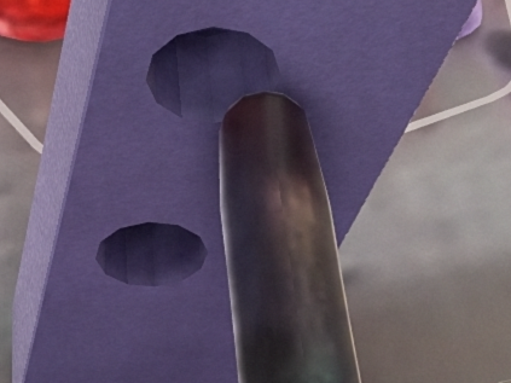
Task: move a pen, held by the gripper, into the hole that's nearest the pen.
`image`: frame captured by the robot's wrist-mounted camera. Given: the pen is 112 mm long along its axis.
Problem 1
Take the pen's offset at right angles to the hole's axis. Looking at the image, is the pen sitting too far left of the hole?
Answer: No
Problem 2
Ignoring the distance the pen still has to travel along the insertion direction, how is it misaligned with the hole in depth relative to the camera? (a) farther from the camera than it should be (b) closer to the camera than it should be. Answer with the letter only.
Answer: a
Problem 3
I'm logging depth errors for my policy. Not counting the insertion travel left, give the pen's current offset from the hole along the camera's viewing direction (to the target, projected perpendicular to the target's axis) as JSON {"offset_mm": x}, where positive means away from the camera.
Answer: {"offset_mm": 4}
